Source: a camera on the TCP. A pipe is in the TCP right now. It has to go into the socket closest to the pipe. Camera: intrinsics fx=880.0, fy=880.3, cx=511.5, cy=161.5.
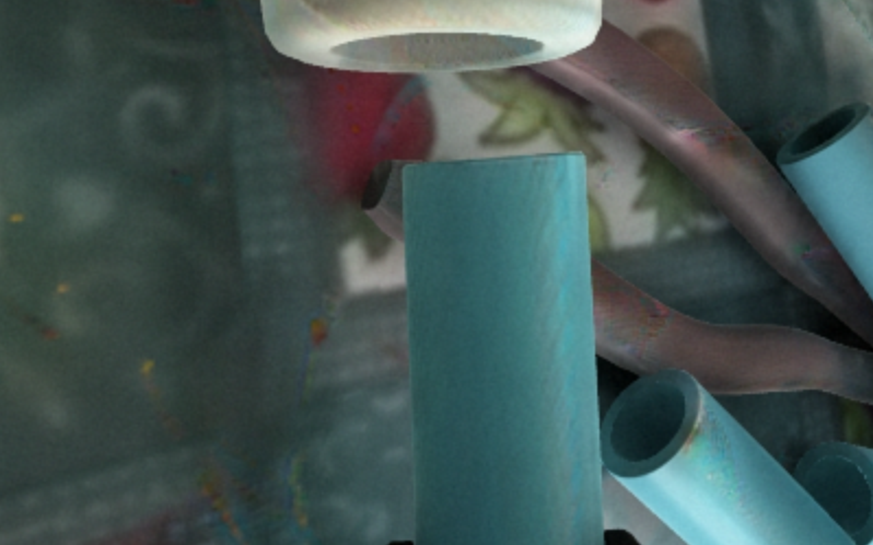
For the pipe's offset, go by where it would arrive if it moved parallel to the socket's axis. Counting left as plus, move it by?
6 mm
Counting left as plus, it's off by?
-6 mm
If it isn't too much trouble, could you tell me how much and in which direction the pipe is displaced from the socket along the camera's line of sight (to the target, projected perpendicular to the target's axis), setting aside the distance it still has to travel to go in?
7 mm away from the camera
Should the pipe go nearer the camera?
Yes
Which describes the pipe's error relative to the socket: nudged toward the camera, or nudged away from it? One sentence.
It's nudged away from the camera.
